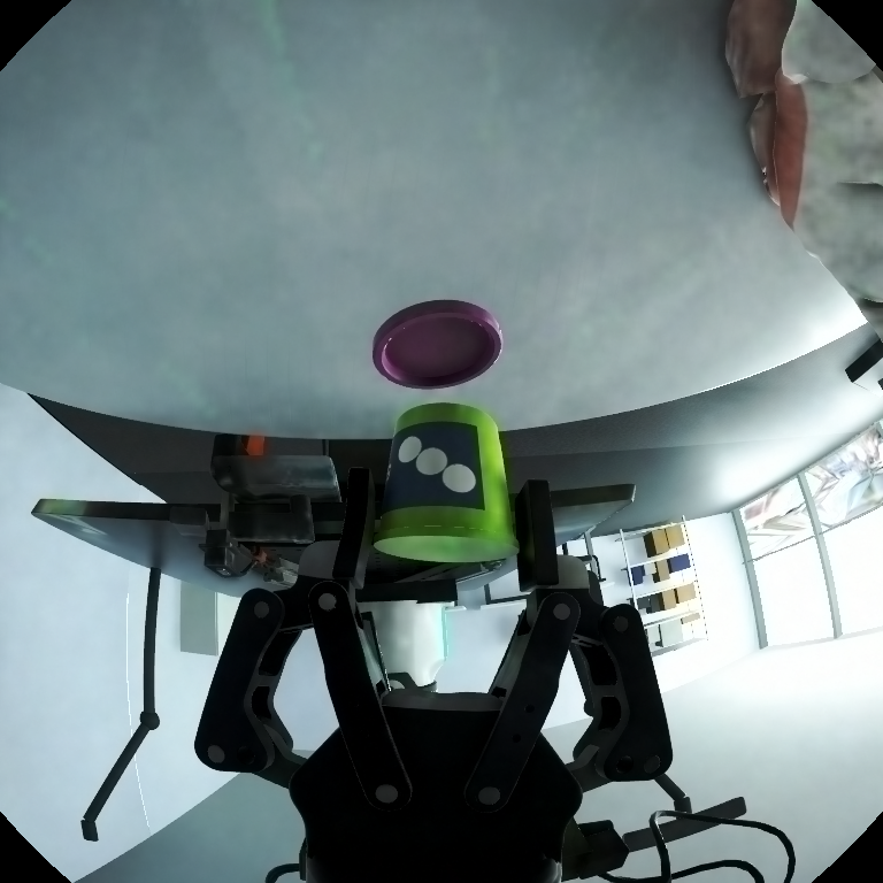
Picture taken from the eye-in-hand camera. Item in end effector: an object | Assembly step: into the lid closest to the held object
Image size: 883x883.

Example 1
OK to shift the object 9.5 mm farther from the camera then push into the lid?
Not yet. That move goes the wrong way. Swing the object's back end 8° right, pivoting on its leading end. Move the object 9.5 mm closer to the camera. Then slide it straight in.
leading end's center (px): [446, 427]
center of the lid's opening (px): [438, 355]
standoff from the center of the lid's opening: 26.4 mm
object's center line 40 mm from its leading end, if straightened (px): [459, 532]
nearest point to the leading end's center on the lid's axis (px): [446, 414]
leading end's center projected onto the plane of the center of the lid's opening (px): [439, 370]
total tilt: 8°
